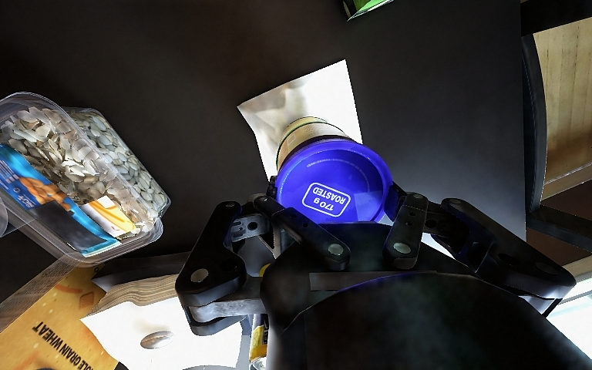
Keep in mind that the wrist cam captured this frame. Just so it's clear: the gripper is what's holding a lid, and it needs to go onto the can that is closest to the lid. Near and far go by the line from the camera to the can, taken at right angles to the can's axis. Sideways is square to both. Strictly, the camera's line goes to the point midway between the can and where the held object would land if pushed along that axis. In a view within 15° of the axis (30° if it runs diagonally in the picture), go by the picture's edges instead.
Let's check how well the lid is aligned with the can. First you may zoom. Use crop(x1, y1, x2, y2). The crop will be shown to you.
crop(230, 90, 420, 280)
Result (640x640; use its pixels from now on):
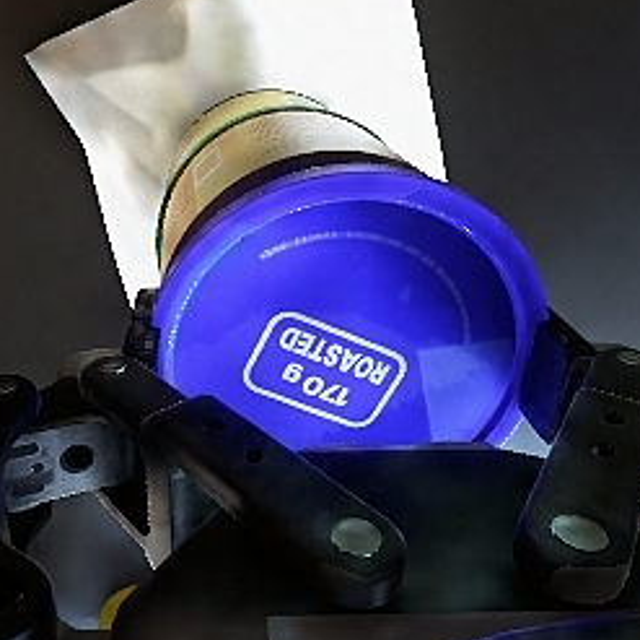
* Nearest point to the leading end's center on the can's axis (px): (339, 349)
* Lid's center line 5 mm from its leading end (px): (343, 366)
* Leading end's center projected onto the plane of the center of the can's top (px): (324, 321)
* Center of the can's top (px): (324, 317)
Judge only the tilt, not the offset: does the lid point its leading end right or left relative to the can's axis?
Right
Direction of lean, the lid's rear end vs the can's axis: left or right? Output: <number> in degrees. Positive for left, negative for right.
3
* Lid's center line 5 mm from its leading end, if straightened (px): (344, 365)
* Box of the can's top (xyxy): [159, 149, 487, 452]
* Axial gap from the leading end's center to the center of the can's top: 17.2 mm
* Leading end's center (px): (339, 354)
